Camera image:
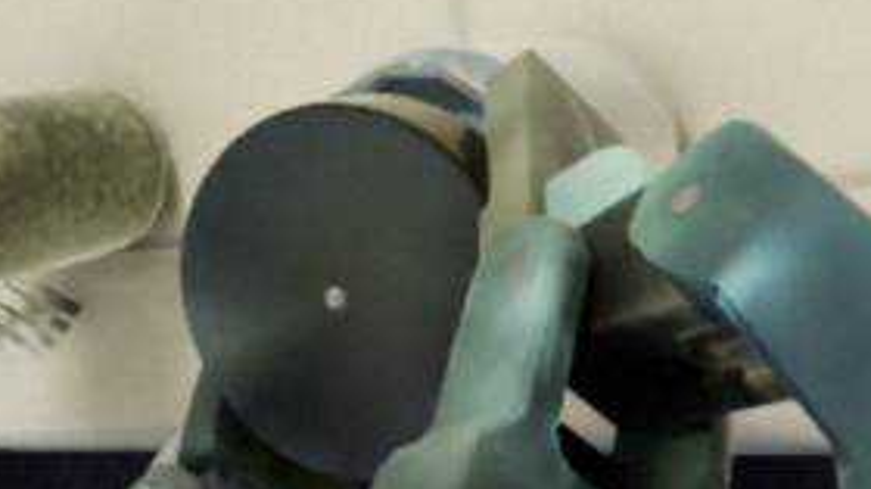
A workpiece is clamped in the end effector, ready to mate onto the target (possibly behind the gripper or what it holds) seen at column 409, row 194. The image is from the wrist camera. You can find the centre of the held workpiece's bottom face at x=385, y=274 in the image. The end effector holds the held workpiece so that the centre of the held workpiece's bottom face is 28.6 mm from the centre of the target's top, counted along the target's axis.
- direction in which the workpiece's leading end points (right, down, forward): [0.42, -0.17, 0.89]
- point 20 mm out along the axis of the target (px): x=345, y=214
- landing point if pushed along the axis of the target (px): x=473, y=236

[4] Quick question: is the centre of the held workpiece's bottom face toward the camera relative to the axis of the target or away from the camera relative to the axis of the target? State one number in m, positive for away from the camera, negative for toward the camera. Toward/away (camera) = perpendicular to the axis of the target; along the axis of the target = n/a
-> -0.007

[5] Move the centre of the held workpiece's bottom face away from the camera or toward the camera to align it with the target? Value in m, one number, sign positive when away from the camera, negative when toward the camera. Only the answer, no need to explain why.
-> 0.007
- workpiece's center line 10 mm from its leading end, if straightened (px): x=346, y=291
